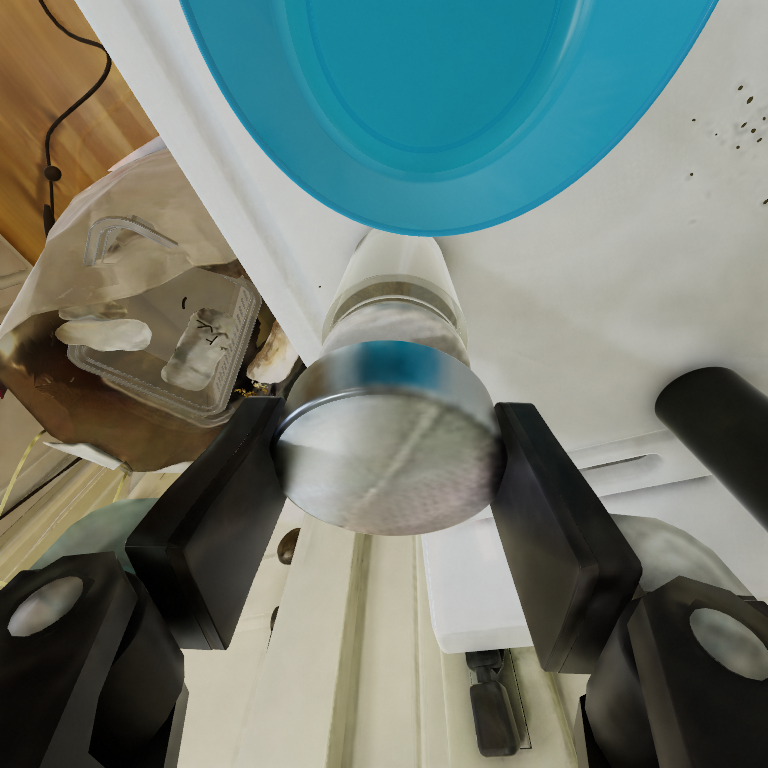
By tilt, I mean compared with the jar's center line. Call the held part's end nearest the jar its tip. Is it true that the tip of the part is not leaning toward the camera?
No
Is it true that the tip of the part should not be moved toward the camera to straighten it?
Yes
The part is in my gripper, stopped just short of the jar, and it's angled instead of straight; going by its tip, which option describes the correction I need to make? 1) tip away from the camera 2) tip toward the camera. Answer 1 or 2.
1
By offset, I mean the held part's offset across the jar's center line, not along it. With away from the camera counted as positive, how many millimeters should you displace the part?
-1.8 mm
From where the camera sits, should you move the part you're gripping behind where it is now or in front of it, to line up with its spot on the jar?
In front
